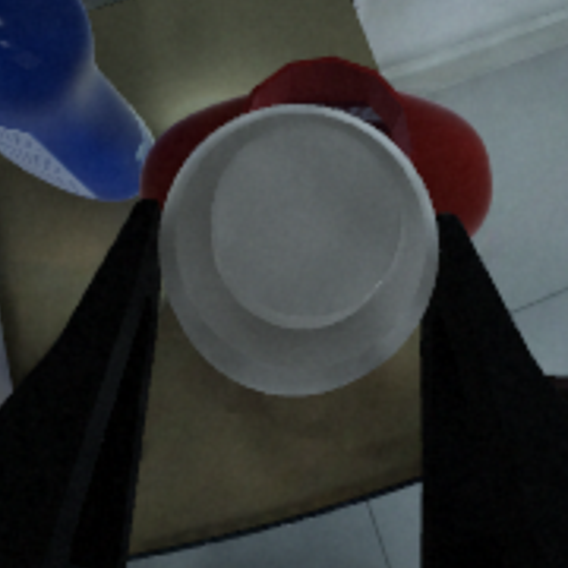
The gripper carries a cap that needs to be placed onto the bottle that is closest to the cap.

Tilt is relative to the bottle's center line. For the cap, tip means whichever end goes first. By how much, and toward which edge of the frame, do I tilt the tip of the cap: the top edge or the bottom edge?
4° toward the top edge

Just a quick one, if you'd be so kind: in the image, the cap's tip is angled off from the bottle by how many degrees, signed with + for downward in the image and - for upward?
+4°

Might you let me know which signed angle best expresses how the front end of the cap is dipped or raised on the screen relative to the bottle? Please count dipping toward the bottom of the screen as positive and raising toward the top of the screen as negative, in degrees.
+4°

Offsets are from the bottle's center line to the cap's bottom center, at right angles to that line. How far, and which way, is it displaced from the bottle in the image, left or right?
8 mm left

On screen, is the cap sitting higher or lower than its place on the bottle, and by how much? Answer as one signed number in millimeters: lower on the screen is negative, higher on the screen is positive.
-30 mm

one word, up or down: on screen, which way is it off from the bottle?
down

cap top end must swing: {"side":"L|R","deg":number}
{"side":"L","deg":2}

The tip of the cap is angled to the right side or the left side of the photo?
It is angled to the left side.
